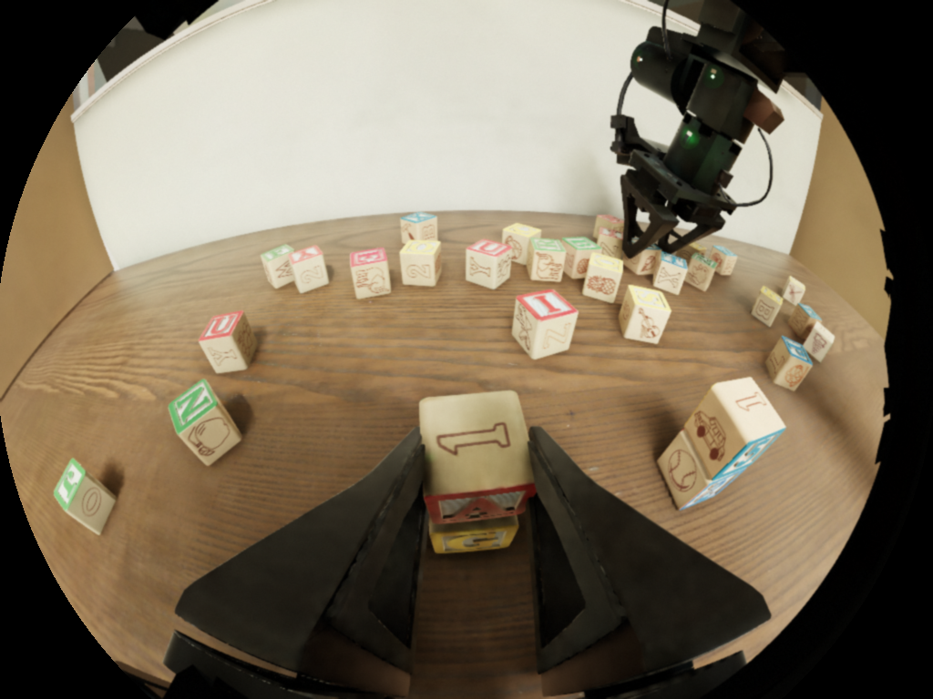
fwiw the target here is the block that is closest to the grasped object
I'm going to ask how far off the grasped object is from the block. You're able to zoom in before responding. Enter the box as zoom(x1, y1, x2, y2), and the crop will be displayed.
zoom(370, 400, 560, 590)
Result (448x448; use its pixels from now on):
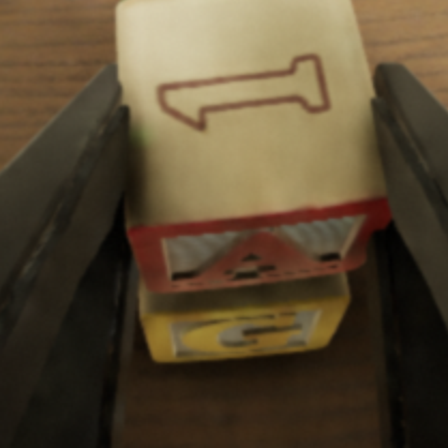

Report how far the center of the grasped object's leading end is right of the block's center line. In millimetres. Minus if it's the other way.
0

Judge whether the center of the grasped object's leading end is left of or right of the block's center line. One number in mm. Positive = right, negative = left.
0

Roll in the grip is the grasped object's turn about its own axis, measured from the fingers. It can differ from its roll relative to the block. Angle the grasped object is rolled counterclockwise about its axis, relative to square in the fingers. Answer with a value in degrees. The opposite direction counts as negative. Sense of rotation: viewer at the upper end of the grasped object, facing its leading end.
8

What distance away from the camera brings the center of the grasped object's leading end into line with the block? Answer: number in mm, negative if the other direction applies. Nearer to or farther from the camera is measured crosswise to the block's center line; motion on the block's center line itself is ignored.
-3

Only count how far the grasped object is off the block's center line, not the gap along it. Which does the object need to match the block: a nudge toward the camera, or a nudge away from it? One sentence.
It needs a nudge toward the camera.

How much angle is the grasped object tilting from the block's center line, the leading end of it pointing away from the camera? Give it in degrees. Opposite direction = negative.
5

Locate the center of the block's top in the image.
(236, 214)

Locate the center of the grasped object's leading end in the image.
(241, 187)

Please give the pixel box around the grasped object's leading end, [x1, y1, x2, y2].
[136, 89, 357, 295]

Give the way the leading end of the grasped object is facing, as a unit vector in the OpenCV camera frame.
[-0.02, 0.70, 0.71]

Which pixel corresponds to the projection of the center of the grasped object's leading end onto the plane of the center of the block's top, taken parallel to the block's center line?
(240, 199)

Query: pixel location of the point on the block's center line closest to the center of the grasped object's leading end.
(237, 203)

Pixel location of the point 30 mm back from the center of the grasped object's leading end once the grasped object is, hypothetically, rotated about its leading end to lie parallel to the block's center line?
(249, 72)

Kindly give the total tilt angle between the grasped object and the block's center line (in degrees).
5°
